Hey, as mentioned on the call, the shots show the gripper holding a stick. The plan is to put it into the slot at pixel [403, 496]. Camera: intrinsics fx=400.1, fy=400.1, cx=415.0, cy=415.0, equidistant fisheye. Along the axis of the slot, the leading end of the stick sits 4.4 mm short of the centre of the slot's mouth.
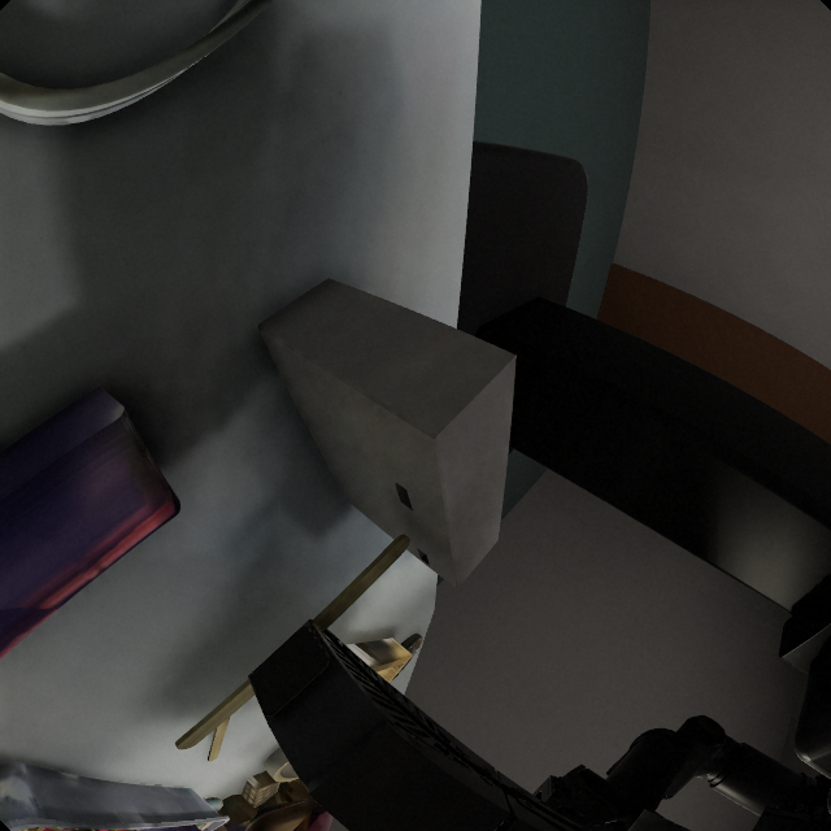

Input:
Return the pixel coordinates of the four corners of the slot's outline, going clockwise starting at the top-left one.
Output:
(393, 480), (406, 489), (413, 510), (400, 501)
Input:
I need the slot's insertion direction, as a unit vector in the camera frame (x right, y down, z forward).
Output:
[0.66, -0.62, 0.42]
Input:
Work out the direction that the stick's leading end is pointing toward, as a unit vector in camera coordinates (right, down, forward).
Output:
[0.67, -0.62, 0.41]
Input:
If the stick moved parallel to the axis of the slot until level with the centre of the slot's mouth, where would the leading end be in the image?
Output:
(416, 527)
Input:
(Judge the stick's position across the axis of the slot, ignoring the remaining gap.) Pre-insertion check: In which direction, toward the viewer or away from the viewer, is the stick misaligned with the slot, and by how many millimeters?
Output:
Away from the viewer, 17.6 mm
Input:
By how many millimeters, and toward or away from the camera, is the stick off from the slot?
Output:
17.6 mm away from the camera.
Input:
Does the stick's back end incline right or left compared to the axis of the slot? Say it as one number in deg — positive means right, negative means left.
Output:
0
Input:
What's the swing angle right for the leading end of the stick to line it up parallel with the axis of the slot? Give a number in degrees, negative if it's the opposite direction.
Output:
0
